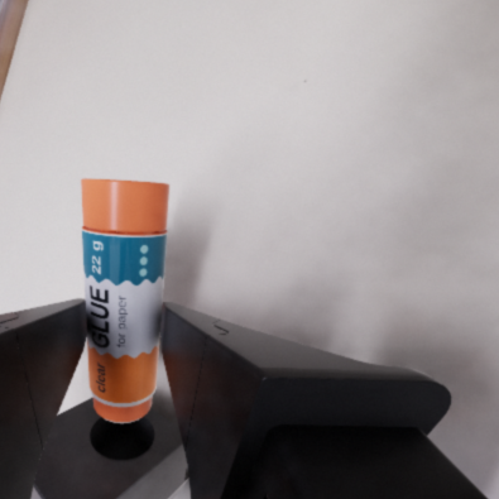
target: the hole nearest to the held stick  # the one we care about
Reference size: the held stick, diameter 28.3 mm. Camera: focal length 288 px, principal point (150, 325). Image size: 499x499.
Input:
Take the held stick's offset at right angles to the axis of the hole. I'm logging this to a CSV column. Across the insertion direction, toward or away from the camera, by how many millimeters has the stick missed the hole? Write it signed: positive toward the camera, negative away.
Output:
-2.0
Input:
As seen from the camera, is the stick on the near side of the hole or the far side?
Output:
far
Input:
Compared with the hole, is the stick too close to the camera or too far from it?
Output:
Too far
